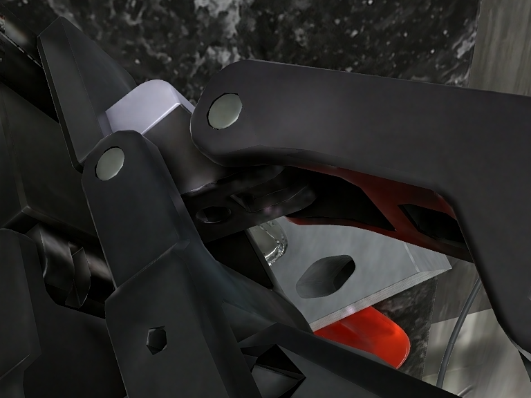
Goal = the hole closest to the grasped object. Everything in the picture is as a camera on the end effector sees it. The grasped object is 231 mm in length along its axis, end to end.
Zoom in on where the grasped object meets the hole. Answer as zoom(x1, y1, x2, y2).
zoom(180, 170, 360, 350)
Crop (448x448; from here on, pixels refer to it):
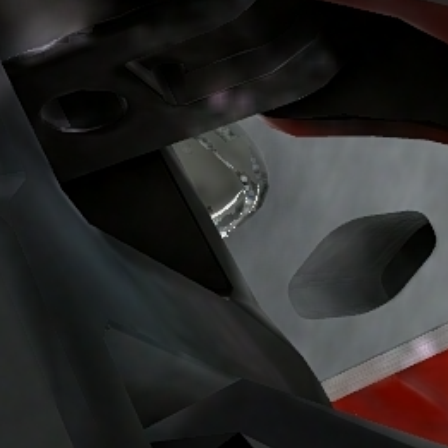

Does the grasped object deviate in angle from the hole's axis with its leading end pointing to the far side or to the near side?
near side

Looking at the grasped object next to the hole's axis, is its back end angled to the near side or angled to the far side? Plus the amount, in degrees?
far side, 3°

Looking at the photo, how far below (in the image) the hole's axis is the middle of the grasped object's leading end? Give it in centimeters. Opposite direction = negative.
-0.65

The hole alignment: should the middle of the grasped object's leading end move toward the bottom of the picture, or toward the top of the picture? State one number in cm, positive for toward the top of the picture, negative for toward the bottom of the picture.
-0.65

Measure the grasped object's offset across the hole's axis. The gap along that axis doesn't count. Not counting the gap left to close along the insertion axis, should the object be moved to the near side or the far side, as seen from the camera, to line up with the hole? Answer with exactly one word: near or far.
near

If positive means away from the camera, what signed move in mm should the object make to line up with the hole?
-10.0 mm

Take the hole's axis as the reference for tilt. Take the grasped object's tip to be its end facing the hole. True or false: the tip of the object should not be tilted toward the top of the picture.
False

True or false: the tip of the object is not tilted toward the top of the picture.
True

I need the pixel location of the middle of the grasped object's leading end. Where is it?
(226, 223)

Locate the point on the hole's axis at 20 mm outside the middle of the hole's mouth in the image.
(294, 272)

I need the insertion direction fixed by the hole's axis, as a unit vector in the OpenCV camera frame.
[0.49, 0.08, 0.87]

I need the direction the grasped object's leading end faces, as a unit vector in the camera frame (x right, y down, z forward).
[0.51, 0.47, 0.72]

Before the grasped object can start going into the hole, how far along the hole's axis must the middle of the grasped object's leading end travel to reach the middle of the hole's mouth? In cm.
1.80 cm

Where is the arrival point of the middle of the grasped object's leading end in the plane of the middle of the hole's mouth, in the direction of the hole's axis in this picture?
(289, 221)
